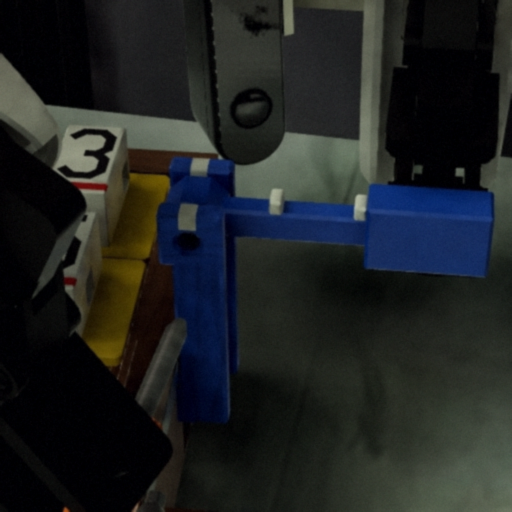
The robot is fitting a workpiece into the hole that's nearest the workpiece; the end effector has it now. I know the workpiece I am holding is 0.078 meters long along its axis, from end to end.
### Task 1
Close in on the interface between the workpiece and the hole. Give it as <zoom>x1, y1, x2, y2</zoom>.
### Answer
<zoom>50, 170, 300, 420</zoom>
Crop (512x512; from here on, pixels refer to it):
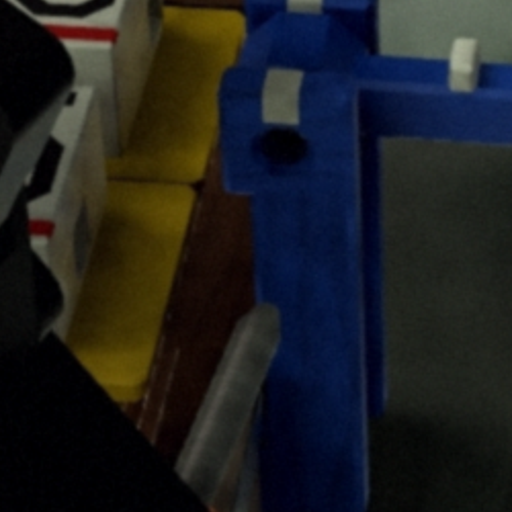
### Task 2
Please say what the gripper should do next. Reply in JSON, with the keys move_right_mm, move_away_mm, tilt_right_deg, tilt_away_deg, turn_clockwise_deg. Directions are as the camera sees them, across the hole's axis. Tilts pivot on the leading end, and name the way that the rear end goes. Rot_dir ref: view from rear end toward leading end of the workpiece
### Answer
{"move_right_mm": -3.3, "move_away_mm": 2.1, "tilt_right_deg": 7, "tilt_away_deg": -11, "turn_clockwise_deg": 0}
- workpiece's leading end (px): [268, 308]
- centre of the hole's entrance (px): [282, 151]
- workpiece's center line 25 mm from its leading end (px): [205, 456]
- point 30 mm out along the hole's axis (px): [247, 290]
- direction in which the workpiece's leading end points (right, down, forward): [0.29, -0.72, 0.63]
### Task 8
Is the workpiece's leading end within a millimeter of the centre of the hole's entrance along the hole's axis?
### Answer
no
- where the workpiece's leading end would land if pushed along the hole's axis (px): [308, 145]
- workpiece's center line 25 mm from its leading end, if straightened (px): [236, 439]
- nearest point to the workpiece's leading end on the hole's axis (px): [241, 314]
